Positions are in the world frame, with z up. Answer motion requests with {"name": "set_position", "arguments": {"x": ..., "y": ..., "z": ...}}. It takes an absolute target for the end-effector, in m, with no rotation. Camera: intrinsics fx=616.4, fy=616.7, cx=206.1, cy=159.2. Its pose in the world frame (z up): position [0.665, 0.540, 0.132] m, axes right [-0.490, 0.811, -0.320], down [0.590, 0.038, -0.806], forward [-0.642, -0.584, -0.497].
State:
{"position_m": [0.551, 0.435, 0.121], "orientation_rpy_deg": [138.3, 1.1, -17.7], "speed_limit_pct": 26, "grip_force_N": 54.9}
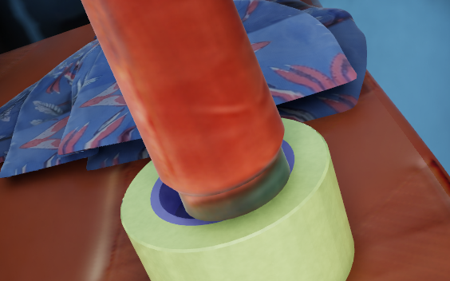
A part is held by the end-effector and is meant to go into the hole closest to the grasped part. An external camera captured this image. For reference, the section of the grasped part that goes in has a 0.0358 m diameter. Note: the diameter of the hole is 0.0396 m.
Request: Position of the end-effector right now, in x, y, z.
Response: [0.551, 0.435, 0.121]
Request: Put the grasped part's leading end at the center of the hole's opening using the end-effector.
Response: {"name": "set_position", "arguments": {"x": 0.545, "y": 0.426, "z": 0.119}}
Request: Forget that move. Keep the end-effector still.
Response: {"name": "set_position", "arguments": {"x": 0.551, "y": 0.435, "z": 0.121}}
